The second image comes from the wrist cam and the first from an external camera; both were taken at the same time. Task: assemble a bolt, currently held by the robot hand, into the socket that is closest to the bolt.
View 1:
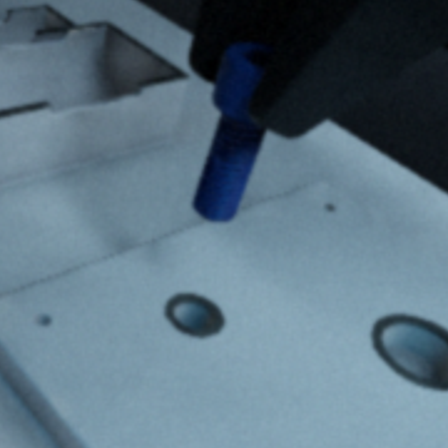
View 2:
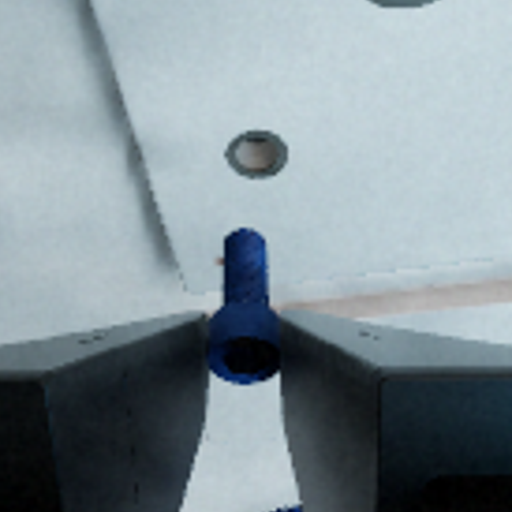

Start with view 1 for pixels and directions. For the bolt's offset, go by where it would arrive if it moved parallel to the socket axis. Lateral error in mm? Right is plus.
-3.0 mm
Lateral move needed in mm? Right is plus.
3.0 mm
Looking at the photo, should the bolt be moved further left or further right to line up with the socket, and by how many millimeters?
Further right, 3.0 mm
